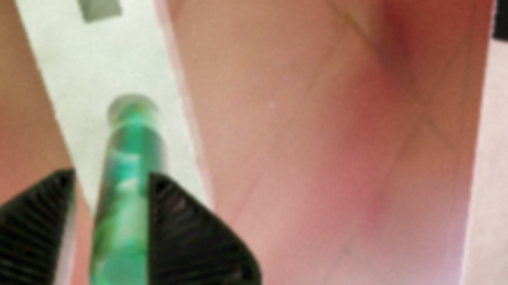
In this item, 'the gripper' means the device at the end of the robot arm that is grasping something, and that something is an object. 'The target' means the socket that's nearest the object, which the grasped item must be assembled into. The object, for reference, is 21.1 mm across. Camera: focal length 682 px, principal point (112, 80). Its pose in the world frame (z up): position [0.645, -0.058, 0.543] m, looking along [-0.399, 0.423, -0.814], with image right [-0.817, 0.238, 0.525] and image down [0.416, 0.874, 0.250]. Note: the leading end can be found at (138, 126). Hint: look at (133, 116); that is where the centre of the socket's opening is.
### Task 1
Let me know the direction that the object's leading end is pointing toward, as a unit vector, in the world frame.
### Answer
[-0.56, 0.12, -0.82]
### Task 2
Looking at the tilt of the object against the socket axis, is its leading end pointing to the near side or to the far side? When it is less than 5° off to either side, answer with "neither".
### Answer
Far side
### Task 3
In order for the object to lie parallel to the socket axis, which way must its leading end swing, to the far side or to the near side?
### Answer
Near side
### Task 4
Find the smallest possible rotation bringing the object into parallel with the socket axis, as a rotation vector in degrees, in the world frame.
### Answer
[-6, 3, 4]
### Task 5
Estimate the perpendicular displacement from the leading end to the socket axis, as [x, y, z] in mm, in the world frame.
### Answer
[4.9, 11.5, -3.8]
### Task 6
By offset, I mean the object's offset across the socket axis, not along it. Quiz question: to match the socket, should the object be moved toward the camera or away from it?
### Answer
Away from it
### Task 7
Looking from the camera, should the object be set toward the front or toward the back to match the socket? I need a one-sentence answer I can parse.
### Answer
It should be set toward the back.
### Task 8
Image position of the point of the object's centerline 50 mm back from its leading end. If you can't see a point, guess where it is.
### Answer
(134, 192)
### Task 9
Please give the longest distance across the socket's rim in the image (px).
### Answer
53 px
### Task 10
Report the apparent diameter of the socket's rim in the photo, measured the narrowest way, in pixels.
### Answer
46 px
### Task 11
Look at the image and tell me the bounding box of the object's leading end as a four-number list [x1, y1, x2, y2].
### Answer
[111, 100, 165, 150]
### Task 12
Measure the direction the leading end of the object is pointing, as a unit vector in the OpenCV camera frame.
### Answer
[0.06, -0.33, 0.94]
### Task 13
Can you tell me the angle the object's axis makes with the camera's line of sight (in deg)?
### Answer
23°
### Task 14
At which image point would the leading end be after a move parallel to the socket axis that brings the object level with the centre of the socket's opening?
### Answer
(141, 89)
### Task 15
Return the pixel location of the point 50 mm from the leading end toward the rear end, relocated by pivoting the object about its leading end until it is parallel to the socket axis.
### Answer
(130, 211)
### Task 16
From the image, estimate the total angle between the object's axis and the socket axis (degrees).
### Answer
8°
